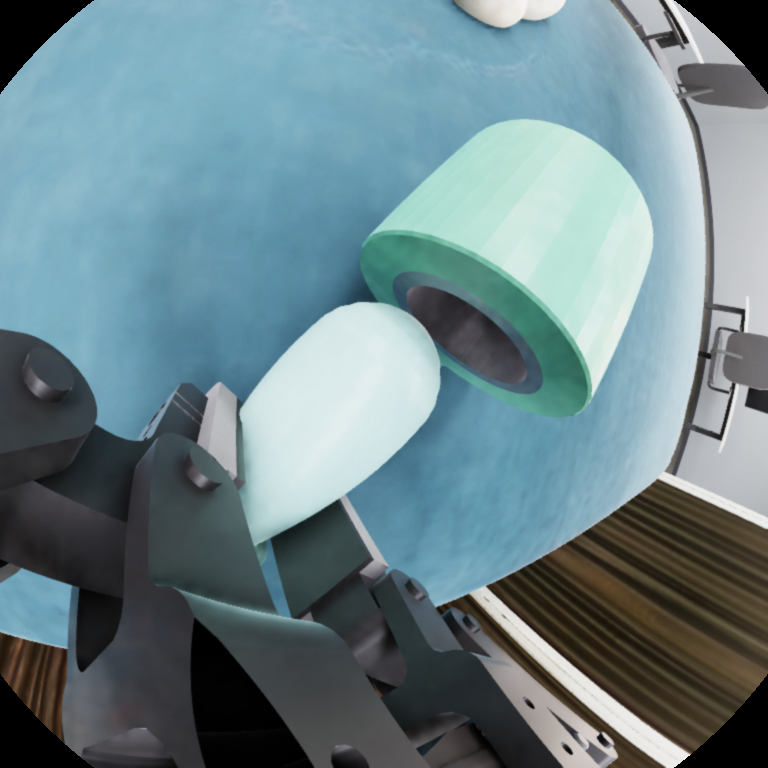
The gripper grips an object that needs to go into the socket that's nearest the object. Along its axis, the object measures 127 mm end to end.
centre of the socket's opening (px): (465, 338)
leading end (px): (419, 325)
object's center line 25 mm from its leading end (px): (338, 405)
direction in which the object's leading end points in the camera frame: [0.71, -0.70, 0.09]
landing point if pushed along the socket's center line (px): (430, 310)
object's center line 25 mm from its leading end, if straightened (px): (349, 415)
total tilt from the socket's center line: 8°
